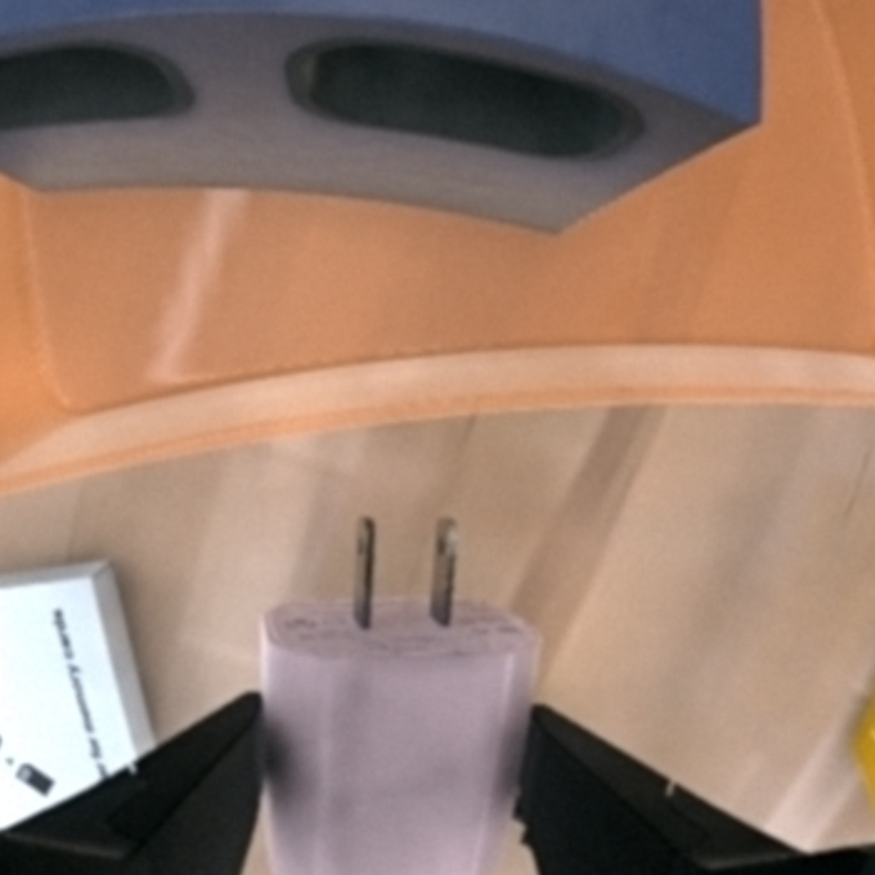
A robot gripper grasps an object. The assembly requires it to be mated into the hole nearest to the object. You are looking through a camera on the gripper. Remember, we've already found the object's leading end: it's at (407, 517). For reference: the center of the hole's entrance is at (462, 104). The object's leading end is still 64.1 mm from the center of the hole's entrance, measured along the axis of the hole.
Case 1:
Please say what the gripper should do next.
Tilt the object's tail end 6° left and 3° away from the camera, pivoting on its leading end. Then guide it straight in.
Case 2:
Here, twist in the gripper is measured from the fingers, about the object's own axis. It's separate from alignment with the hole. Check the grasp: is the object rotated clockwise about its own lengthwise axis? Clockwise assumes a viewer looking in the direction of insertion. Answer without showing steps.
Yes
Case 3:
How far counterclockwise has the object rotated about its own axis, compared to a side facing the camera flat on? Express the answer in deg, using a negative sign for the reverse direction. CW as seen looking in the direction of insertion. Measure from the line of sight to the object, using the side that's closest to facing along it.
-17
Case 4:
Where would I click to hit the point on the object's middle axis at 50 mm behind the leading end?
(388, 803)
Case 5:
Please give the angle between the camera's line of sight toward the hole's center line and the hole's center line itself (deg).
65°
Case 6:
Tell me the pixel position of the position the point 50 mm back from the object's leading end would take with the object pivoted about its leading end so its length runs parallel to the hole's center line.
(361, 791)
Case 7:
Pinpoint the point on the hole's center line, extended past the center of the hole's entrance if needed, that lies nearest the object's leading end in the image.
(402, 516)
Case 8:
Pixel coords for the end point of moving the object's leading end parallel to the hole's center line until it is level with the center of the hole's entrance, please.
(467, 105)
